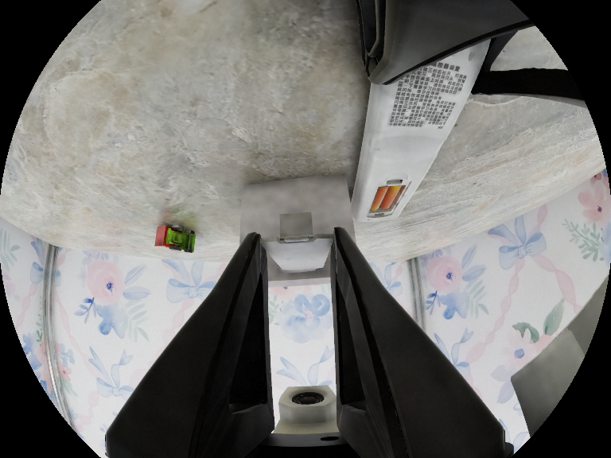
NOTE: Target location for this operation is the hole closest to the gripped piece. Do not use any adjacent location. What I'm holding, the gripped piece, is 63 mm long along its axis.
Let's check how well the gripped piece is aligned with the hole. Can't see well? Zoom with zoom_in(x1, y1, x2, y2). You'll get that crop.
zoom_in(220, 180, 360, 320)
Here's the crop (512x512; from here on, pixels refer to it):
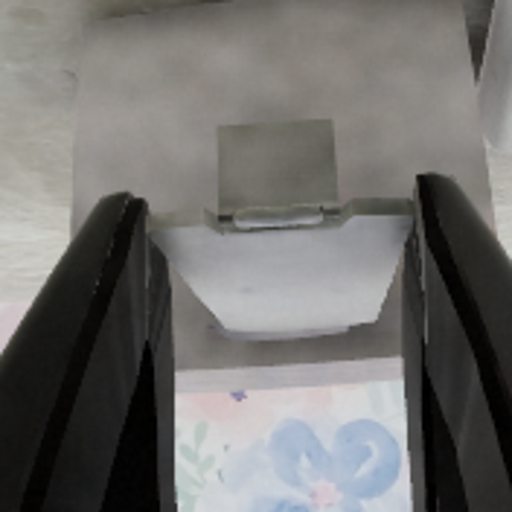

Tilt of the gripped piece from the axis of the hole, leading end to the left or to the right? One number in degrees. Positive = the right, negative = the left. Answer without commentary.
-5.6

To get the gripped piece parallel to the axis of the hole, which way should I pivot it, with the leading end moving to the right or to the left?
right
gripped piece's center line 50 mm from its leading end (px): (285, 243)

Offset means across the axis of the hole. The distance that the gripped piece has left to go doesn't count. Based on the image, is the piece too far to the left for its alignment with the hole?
No

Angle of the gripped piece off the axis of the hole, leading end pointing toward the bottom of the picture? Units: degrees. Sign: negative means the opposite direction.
1.2
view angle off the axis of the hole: 12.1°
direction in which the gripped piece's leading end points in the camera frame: [0.02, 0.34, 0.94]

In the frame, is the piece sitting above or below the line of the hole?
Below

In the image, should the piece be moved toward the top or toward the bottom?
Top
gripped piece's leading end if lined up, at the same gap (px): (262, 317)
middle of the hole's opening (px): (275, 328)
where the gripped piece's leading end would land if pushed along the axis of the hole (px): (310, 332)
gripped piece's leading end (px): (300, 322)
